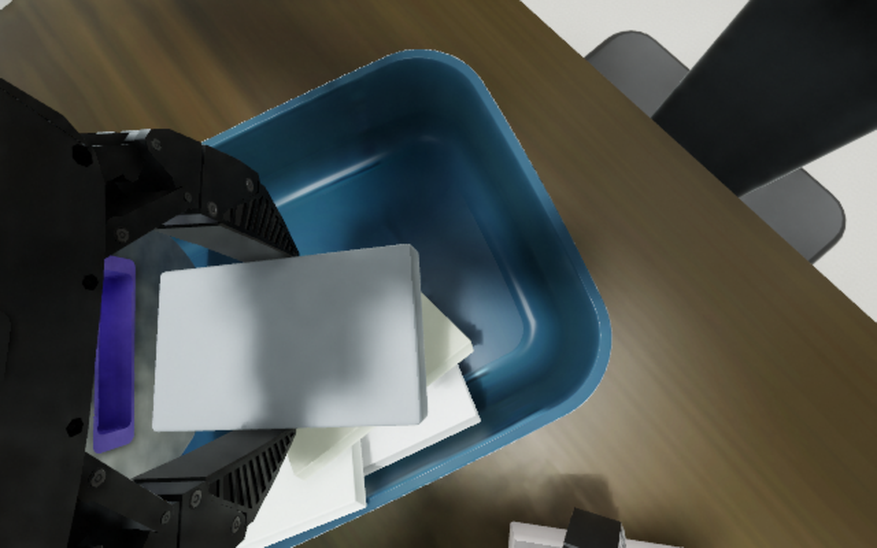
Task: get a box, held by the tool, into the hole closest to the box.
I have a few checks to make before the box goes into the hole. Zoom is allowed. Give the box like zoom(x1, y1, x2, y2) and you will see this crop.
zoom(30, 68, 510, 548)
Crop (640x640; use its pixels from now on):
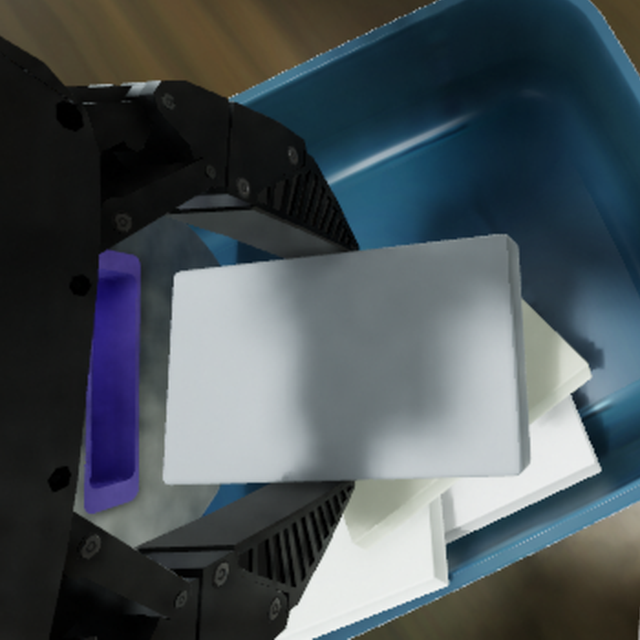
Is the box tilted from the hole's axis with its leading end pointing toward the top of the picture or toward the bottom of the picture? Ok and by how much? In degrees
3° up
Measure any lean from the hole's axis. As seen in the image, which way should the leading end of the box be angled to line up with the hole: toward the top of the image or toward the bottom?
bottom
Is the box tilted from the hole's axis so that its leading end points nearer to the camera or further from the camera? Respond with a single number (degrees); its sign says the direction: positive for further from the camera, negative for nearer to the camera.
6
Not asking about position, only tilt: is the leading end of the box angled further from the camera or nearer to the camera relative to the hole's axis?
further
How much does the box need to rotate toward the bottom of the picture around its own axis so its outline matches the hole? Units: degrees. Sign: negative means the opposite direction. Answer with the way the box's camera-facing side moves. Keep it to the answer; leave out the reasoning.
1
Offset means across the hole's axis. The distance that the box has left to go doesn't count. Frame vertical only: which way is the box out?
Toward the bottom
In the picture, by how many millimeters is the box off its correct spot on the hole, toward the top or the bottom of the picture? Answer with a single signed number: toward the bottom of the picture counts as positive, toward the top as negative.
+3 mm
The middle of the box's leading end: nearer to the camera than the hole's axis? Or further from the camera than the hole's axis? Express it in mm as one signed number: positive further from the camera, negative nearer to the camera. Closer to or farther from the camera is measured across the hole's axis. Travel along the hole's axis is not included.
5
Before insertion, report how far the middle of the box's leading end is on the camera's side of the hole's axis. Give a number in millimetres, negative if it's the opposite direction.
-5
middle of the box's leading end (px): (184, 374)
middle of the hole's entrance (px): (114, 374)
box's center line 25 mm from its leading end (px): (239, 370)
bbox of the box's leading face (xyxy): [159, 272, 205, 485]
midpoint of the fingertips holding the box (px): (336, 363)
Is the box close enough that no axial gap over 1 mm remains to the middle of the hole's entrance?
no
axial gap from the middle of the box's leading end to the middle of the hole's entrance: 24 mm
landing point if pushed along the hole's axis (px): (127, 381)
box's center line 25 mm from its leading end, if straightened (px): (244, 366)
